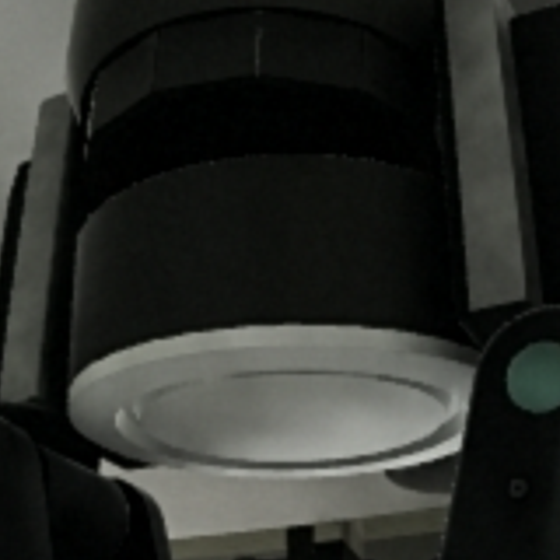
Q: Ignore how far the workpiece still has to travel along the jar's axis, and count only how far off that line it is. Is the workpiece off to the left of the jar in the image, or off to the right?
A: It's off to the right.

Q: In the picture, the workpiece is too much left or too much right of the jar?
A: Too much right

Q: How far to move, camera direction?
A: 5.0 mm toward the camera.

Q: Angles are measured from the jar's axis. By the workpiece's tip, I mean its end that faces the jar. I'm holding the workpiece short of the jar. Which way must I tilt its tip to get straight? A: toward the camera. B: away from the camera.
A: B

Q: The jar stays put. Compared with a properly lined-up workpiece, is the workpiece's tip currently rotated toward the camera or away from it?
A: The tip is rotated 3° toward the camera.

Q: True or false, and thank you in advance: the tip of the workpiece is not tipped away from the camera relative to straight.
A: True
